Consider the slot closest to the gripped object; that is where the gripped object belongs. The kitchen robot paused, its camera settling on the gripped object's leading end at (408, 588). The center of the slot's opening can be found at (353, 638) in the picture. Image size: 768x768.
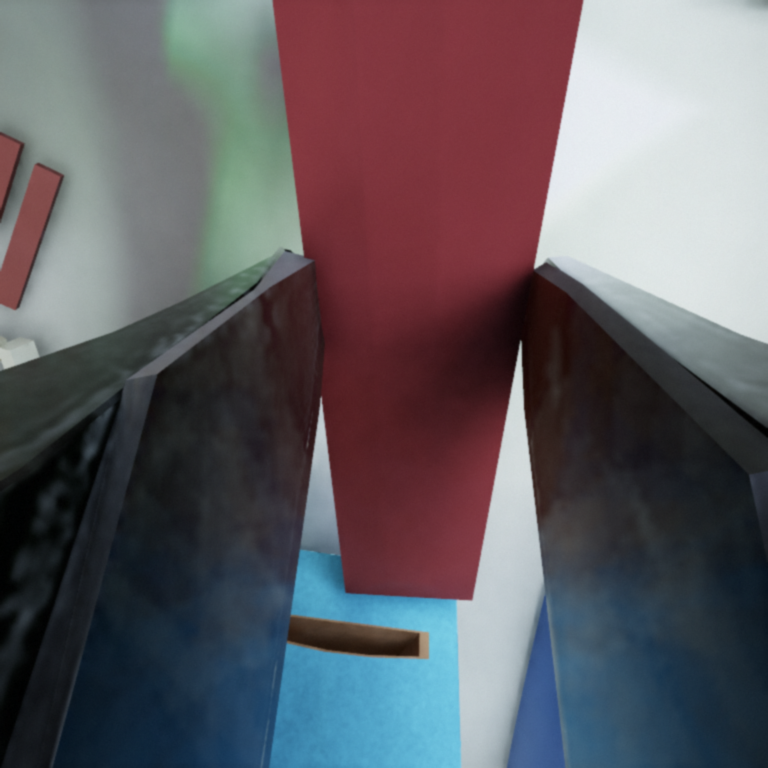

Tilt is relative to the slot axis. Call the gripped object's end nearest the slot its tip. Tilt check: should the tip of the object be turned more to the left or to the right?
left
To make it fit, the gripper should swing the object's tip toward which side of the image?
Left
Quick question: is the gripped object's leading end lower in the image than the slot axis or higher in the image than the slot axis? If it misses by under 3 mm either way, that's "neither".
higher
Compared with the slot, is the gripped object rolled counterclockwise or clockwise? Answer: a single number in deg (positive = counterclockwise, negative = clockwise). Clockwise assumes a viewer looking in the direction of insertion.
-2
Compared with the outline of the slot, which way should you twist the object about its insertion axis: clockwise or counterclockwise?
Twist it counterclockwise.
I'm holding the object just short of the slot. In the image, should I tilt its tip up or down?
Up
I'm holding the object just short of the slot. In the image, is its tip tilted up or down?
Down
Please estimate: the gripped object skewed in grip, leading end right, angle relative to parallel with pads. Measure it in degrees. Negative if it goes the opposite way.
0
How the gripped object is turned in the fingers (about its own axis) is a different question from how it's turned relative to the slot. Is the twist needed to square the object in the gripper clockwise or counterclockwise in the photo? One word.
counterclockwise
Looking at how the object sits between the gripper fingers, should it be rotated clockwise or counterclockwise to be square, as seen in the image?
Counterclockwise
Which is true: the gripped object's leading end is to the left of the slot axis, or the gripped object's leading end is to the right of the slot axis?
right
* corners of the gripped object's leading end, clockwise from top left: (347, 576), (472, 583), (472, 601), (345, 594)
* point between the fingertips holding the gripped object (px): (419, 247)
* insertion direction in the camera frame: [-0.25, 0.60, 0.76]
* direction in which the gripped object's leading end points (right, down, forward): [0.02, 0.70, 0.72]
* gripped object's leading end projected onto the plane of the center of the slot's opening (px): (401, 598)
